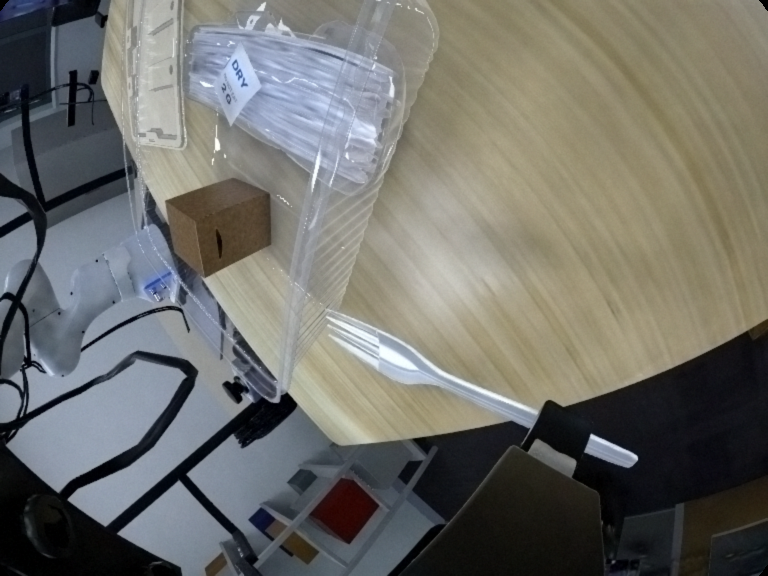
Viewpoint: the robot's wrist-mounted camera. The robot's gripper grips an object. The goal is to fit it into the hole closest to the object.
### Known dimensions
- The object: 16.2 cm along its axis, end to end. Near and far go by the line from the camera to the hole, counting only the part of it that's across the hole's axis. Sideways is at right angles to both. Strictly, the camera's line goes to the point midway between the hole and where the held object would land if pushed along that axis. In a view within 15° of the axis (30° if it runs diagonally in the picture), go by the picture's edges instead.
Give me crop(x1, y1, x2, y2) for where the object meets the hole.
crop(110, 120, 470, 480)
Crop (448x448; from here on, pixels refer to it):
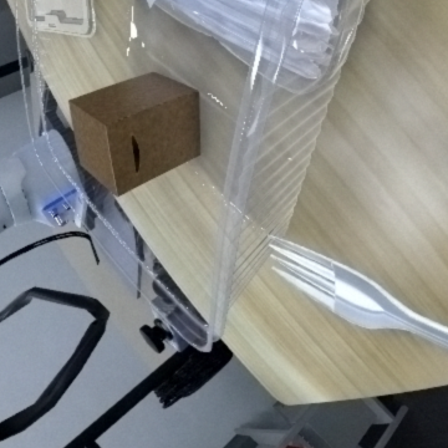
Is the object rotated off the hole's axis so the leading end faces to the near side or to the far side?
Far side
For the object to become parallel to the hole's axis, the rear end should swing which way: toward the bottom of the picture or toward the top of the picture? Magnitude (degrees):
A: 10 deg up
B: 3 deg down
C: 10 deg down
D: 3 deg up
B
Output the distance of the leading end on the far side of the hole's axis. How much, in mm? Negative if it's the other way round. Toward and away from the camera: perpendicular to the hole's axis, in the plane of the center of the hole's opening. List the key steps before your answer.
Leading end at (269, 250), hole at (136, 153)
Gap along the axis ≈ 126.1 mm
Pushed straight in, it lands at (116, 148)
Its miss has a component of 19.5 px to the near side
Scale that way ≈ 1.21 px/mm
Offset = 19.5 / 1.21 = 16.1 mm
So: -16.1
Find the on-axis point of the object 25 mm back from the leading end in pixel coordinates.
(313, 273)
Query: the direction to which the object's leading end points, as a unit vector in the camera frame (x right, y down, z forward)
[-0.79, -0.31, 0.52]
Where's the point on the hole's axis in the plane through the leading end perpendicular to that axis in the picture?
(287, 251)
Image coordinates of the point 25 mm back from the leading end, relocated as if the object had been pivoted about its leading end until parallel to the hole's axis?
(316, 279)
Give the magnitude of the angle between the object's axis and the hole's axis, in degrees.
12
